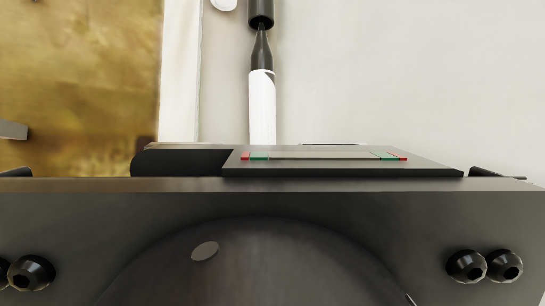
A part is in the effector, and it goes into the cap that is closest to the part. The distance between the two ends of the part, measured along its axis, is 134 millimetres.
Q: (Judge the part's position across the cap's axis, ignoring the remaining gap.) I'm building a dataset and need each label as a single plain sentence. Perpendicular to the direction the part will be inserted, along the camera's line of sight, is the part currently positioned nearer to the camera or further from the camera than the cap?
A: It is positioned nearer to the camera.
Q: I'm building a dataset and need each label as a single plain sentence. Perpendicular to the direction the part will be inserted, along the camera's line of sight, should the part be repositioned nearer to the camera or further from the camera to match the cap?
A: It should be repositioned further from the camera.
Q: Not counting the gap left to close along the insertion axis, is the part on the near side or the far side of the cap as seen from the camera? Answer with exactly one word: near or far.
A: near
